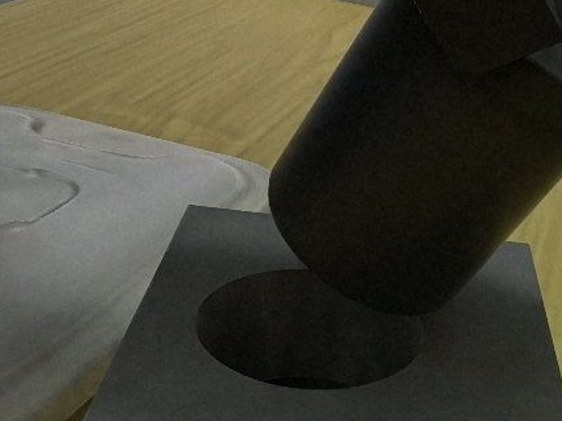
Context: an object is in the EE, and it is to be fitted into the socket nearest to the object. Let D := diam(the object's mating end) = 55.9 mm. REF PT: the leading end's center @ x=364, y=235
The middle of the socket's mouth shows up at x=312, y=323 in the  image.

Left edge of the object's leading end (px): x=266, y=187
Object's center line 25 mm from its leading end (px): x=416, y=167
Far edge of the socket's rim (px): x=319, y=269
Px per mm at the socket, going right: 4.0
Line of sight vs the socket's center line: 58°
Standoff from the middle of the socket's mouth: 19.1 mm
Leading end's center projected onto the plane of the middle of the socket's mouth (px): x=358, y=299

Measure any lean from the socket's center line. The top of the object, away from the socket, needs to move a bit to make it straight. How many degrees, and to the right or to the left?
25° to the left

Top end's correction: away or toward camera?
away

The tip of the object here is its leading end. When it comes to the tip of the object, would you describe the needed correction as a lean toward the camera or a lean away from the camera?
Toward

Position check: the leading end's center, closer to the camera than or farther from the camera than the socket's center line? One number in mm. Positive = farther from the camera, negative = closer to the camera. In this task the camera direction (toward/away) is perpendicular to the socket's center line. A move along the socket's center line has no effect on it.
14.3

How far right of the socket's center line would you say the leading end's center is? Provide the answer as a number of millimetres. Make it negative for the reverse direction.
11.2

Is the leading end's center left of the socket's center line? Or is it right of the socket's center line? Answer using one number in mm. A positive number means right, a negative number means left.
11.2
